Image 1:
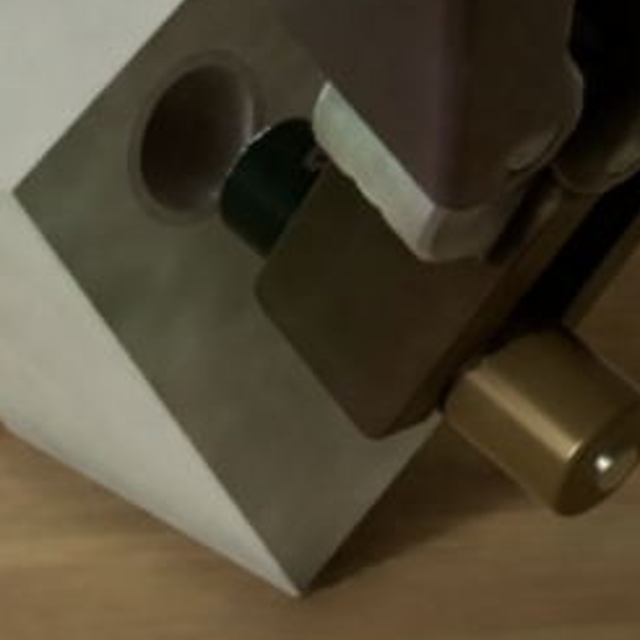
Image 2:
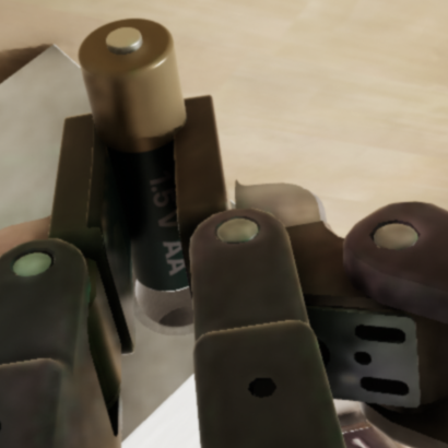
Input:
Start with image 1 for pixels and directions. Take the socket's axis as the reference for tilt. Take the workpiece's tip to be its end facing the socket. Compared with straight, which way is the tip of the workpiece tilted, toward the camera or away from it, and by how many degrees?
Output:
Toward the camera, 9°
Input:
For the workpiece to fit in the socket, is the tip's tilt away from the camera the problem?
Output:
No
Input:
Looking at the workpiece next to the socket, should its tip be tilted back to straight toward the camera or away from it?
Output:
Its tip should be tilted back away from the camera.
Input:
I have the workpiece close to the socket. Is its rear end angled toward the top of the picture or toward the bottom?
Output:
Bottom
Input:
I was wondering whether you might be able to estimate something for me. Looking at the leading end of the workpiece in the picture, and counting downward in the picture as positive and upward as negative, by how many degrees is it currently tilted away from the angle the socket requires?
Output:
-14°
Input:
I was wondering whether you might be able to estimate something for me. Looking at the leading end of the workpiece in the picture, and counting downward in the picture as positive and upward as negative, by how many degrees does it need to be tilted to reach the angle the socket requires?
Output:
+14°
